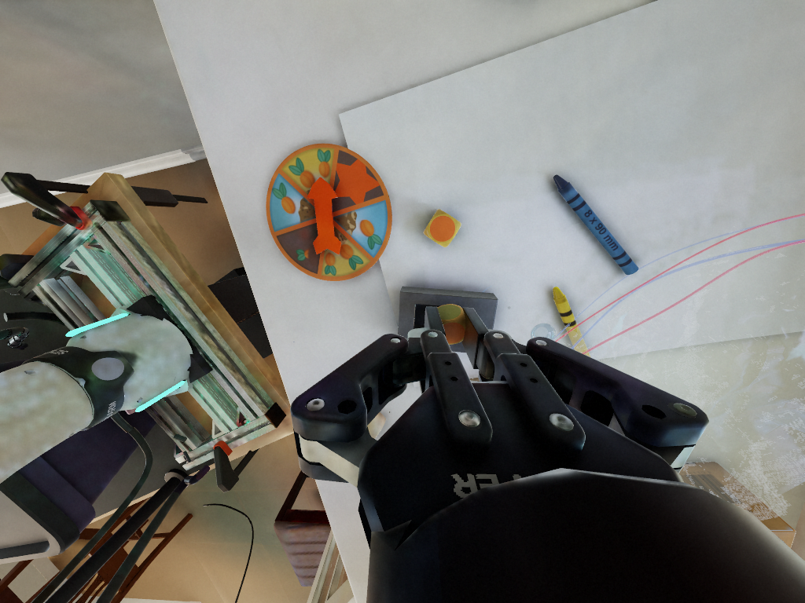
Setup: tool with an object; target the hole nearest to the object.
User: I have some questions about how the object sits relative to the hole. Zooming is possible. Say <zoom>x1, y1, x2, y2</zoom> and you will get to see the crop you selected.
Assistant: <zoom>380, 250, 490, 360</zoom>
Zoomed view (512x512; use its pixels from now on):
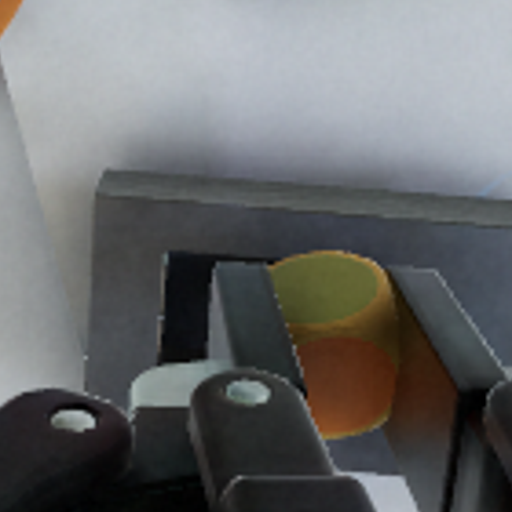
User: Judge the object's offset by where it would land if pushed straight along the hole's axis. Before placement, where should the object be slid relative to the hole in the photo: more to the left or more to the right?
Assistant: It should be slid more to the left.
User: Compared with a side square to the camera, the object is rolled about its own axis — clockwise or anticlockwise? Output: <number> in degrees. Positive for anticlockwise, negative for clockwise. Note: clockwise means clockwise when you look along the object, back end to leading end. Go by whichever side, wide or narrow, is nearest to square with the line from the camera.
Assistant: -6
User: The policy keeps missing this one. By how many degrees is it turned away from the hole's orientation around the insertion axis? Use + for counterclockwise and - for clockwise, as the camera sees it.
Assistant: 13°
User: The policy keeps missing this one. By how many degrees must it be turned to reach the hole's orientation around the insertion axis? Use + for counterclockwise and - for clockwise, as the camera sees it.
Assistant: -13°
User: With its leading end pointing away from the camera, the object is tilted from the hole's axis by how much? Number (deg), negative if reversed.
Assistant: -14
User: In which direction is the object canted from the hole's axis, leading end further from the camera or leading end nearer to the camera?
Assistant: Nearer
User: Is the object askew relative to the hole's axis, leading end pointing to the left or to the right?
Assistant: Left
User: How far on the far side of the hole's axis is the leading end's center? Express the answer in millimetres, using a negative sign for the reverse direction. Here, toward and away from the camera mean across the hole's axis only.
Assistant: -6.7
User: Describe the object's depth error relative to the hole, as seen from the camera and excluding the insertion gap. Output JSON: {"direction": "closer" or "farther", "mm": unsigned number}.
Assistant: {"direction": "closer", "mm": 6.7}
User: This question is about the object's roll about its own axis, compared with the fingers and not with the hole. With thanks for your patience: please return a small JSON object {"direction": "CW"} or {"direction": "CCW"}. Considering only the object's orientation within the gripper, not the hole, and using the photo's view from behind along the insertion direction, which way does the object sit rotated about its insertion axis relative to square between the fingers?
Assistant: {"direction": "CCW"}
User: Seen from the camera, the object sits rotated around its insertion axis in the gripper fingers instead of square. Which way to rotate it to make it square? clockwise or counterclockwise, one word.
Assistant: clockwise
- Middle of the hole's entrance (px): (225,318)
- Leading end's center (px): (313,305)
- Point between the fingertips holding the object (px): (317,327)
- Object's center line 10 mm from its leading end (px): (324,345)
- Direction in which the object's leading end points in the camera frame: [0.00, -0.52, 0.86]
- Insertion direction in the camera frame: [0.11, -0.30, 0.95]
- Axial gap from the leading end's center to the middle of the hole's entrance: 13.5 mm
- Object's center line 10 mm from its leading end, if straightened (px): (317,330)
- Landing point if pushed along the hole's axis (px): (309,275)
